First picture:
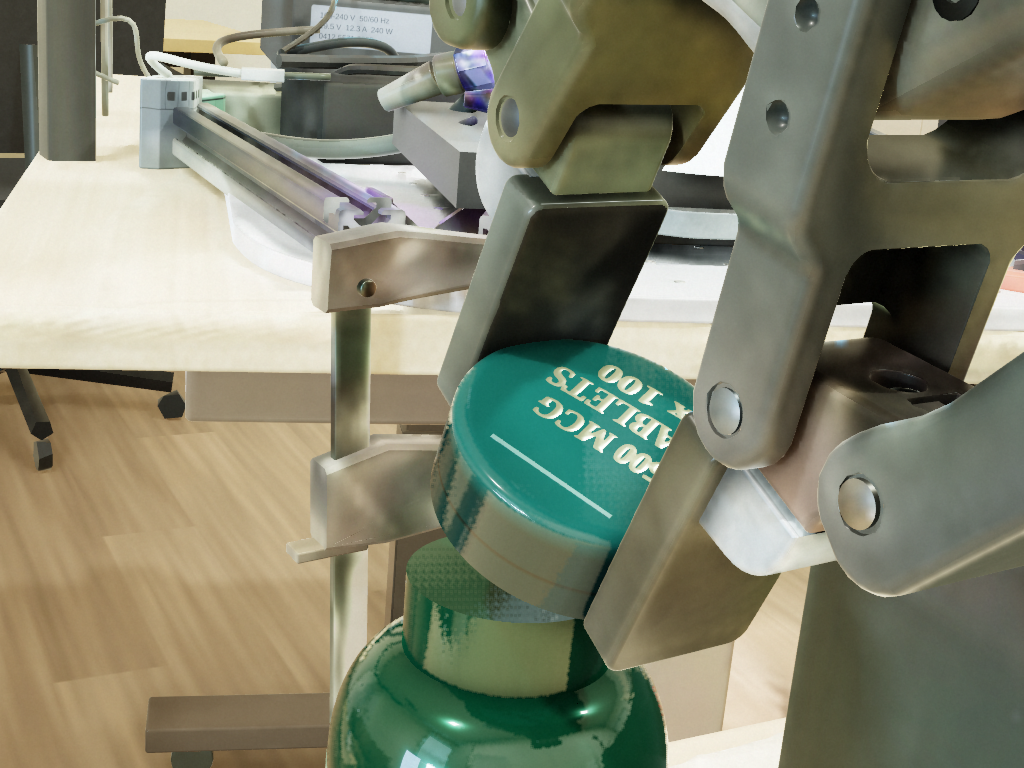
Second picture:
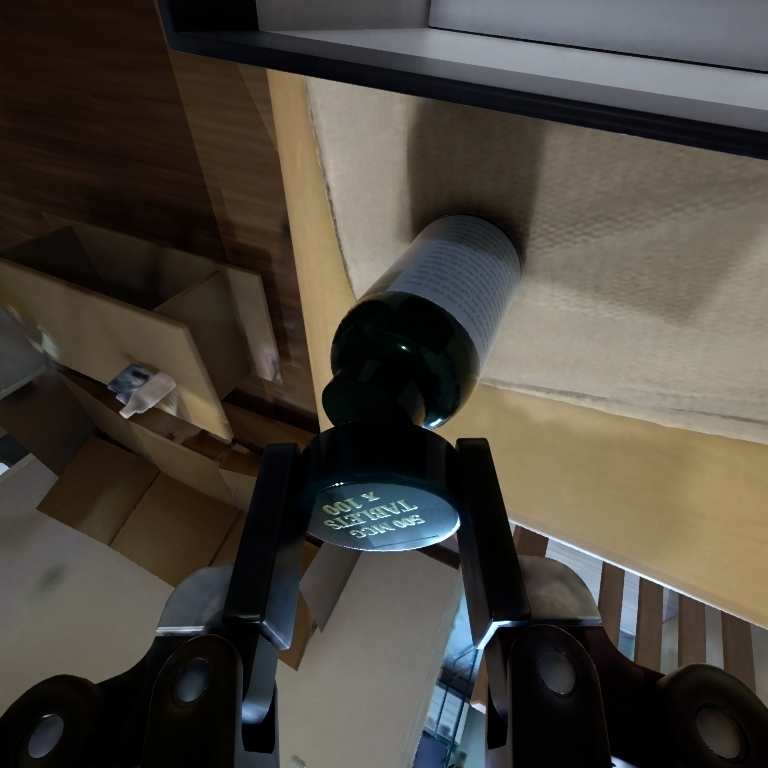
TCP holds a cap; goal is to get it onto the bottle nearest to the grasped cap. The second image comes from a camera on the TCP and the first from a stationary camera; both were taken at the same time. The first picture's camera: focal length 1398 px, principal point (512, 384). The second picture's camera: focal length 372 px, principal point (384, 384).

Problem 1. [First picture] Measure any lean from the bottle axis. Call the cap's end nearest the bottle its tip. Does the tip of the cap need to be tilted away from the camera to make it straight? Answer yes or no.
no
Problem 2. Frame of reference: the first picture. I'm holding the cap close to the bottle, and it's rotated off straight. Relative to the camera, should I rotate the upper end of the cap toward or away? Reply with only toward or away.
away
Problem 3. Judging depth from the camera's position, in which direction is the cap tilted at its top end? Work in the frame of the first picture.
Toward the camera's position
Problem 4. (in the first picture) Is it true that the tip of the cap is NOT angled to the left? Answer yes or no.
no
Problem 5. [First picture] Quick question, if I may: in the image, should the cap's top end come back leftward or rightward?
It should come back 10.7° leftward.
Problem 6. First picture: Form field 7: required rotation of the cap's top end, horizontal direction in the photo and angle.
Left, 10.7°
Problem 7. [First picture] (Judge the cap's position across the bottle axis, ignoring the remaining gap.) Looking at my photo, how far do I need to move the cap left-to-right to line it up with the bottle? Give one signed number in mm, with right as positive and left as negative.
-8 mm
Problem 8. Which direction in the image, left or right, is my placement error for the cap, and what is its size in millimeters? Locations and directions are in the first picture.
Right, 8 mm
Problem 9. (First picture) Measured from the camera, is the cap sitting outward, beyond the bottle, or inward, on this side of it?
Inward
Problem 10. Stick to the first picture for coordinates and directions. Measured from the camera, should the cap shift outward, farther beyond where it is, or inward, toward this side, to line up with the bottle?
Outward
